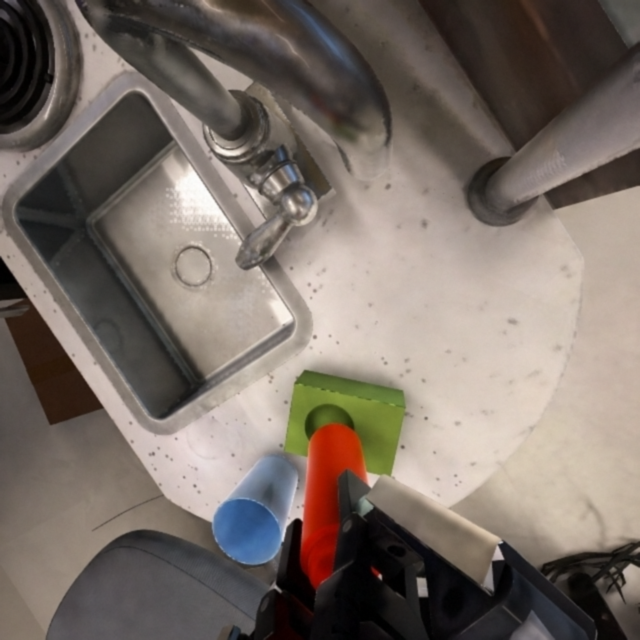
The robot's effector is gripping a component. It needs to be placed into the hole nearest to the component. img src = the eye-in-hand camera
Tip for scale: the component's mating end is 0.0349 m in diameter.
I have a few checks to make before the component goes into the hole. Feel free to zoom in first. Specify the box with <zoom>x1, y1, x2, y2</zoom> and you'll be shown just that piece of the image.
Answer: <zoom>280, 350, 410, 480</zoom>
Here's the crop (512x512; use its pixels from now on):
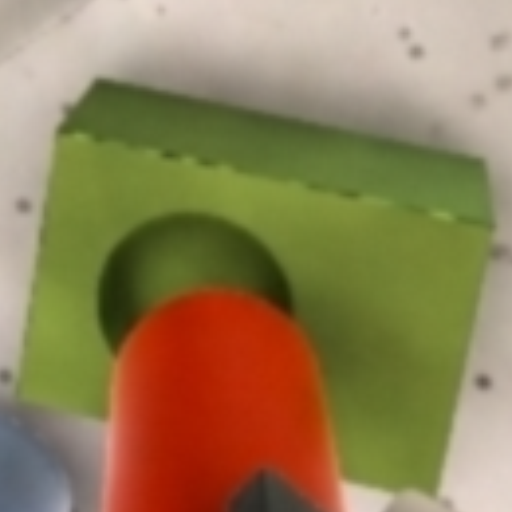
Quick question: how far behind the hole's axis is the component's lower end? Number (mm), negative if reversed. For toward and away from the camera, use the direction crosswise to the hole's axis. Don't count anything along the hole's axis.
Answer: 3.0
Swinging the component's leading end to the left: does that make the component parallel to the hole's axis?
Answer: no
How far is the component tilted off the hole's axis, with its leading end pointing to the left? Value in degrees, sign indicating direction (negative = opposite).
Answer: 9.7
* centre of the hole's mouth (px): (193, 308)
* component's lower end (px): (215, 383)
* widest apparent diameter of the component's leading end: 205 px
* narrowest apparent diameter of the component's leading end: 193 px
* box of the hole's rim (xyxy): [97, 212, 292, 403]
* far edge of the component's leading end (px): (187, 476)
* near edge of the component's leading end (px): (244, 289)
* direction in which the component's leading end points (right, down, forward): [0.00, -0.13, 0.99]
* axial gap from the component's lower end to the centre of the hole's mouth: 16.6 mm
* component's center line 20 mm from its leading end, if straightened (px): (197, 449)
